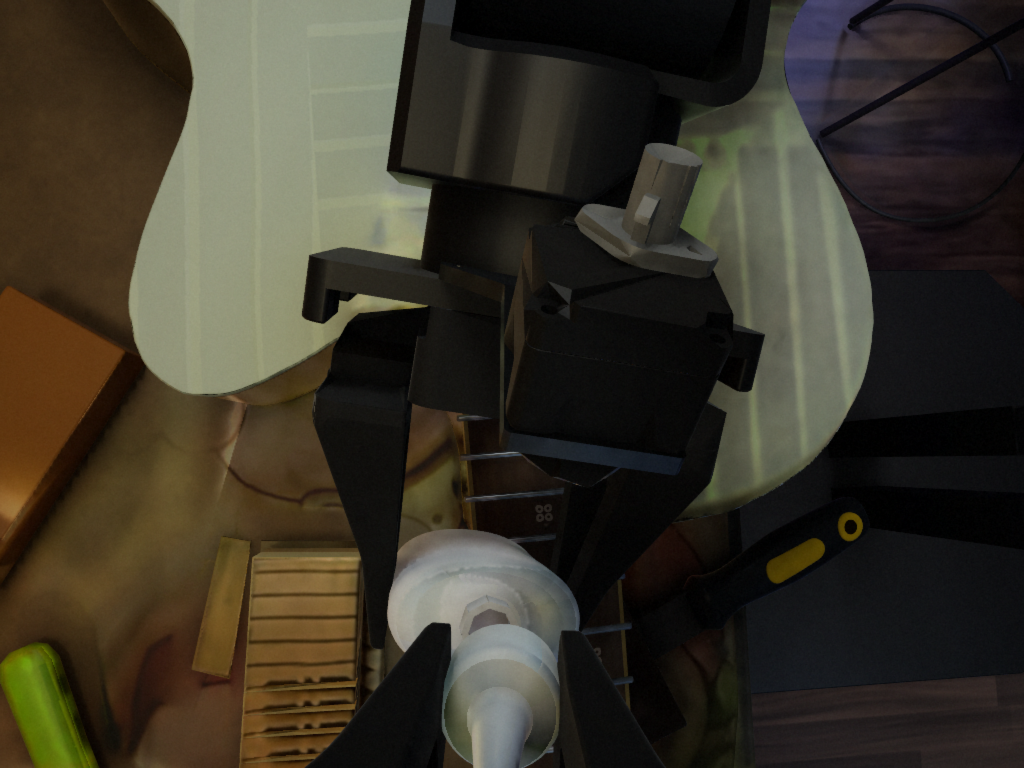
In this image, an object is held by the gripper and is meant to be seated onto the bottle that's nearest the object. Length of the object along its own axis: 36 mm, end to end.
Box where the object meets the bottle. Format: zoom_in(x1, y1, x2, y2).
zoom_in(310, 398, 680, 768)
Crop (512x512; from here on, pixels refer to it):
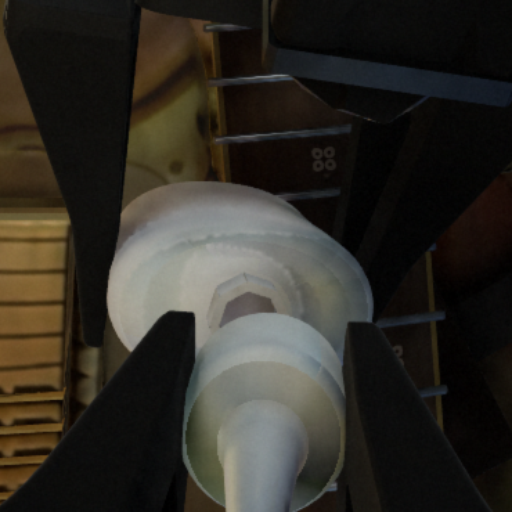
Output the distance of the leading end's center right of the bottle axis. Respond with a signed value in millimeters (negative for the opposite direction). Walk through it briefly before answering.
Leading end at (267, 392), bottle at (250, 322)
Gap along the axis ≈ 52.5 mm
Pushed straight on, it lands at (226, 294)
Its miss has a component of 23.9 px left
Scale that way ≈ 6.54 px/mm
Offset = 23.9 / 6.54 = 3.7 mm
=> -3.7
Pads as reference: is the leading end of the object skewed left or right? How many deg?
0°
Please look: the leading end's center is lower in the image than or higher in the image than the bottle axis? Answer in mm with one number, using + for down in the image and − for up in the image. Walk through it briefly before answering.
Leading end at (267, 392), bottle at (250, 322)
Gap along the axis ≈ 52.5 mm
Pushed straight on, it lands at (226, 294)
Its miss has a component of 29.1 px up in the image
Scale that way ≈ 6.73 px/mm
Offset = 29.1 / 6.73 = 4.3 mm
=> -4.3
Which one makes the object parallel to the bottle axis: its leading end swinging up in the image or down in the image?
Down
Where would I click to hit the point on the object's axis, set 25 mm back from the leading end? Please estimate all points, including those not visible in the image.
(257, 509)
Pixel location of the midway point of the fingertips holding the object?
(268, 363)
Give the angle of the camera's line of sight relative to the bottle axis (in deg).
13°
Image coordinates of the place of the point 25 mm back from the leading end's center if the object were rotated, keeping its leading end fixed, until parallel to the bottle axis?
(304, 480)
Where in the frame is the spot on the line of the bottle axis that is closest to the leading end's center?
(302, 434)
